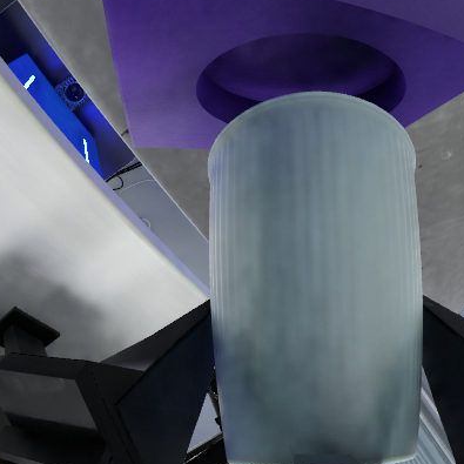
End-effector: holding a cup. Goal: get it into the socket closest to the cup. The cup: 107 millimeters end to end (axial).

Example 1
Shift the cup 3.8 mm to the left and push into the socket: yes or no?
No. Tilt the cup's tail end 24° further from the camera, pivoting on its leading end. Then make that move, and guide it straight in.
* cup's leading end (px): (310, 173)
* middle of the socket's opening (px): (300, 95)
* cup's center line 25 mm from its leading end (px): (312, 225)
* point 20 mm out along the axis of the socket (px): (300, 138)
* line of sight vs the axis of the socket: 62°
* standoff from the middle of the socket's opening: 35.3 mm
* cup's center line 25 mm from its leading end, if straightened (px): (312, 234)
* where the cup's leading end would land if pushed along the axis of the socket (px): (309, 95)
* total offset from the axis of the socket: 3.8 mm
